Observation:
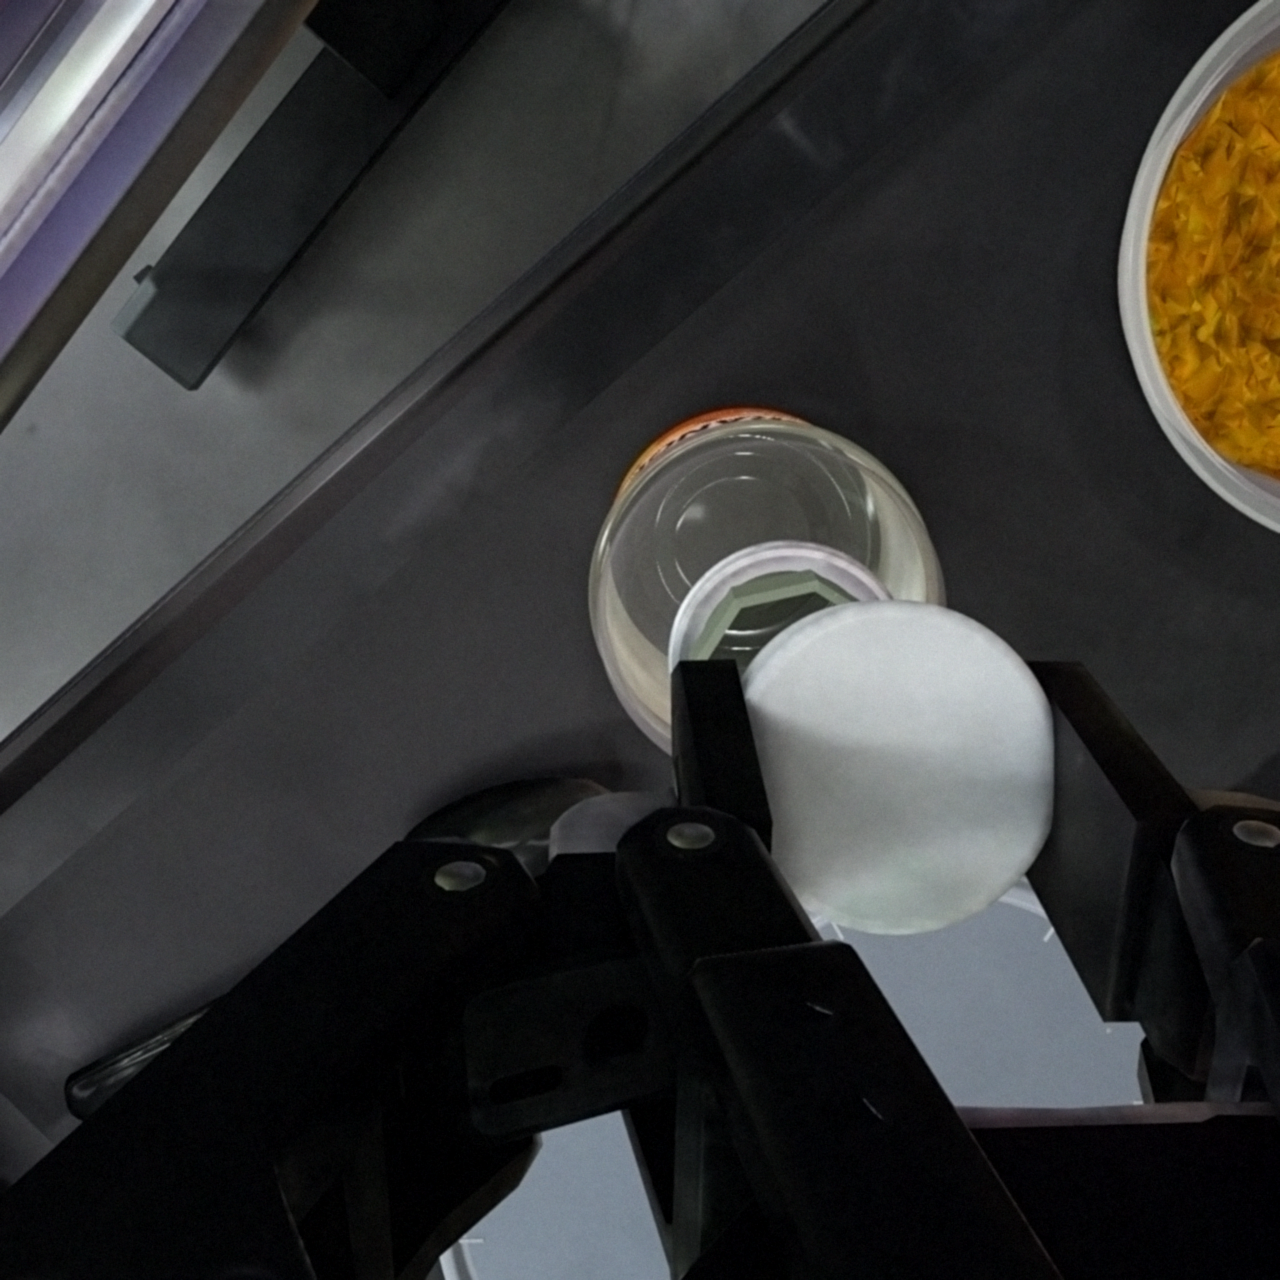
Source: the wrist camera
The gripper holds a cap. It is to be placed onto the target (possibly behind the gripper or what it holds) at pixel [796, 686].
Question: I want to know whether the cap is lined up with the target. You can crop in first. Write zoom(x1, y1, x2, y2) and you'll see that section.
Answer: zoom(590, 470, 1180, 1060)
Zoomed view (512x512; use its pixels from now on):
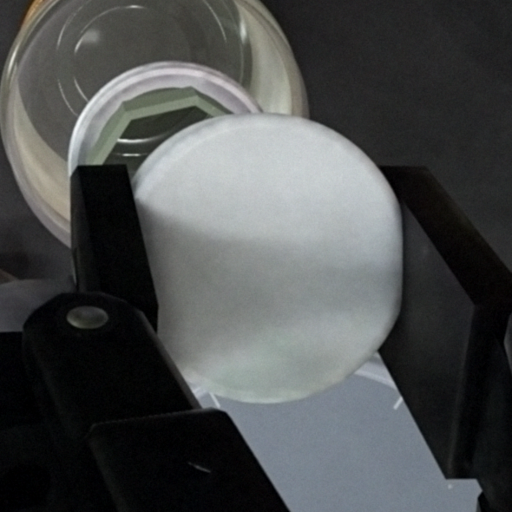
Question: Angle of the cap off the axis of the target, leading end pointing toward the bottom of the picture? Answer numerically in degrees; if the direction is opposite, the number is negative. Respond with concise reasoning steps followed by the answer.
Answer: Leading end at (247, 249)
10 mm back along its center line: (261, 254)
If it were straight, that would be at (259, 271)
The difference has a component of 17.0 px toward the top of the picture
At about 8.05 px/mm, that's 17.0 / 8.05 = 2.1 mm
Its tail end leans asin(2.1 / 10) = 12° that way, so its leading end points toward the bottom of the picture
Answer: 12
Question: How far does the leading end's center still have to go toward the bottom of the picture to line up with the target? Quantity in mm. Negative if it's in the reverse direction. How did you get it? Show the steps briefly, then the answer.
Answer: Leading end at (247, 249), target at (179, 188)
Gap along the axis ≈ 36.6 mm
Pushed straight on, it lands at (213, 184)
Its miss has a component of 3.9 px toward the top of the picture
Scale that way ≈ 6.29 px/mm
Offset = 3.9 / 6.29 = 0.6 mm
Answer: 0.6
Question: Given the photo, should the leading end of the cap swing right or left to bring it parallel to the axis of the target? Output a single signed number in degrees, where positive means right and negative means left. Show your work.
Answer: Leading end at (247, 249)
10 mm back along its center line: (261, 254)
If it were straight, that would be at (259, 271)
The difference has a component of 1.8 px right
At about 8.37 px/mm, that's 1.8 / 8.37 = 0.2 mm
Its tail end leans asin(0.2 / 10) = 1° that way, so its leading end points left
Answer: 1
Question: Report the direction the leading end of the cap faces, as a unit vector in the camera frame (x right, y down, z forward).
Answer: [-0.01, 0.02, 1.00]
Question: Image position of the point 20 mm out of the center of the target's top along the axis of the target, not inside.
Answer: (192, 220)
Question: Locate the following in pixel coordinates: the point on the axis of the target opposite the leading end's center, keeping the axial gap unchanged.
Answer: (205, 253)
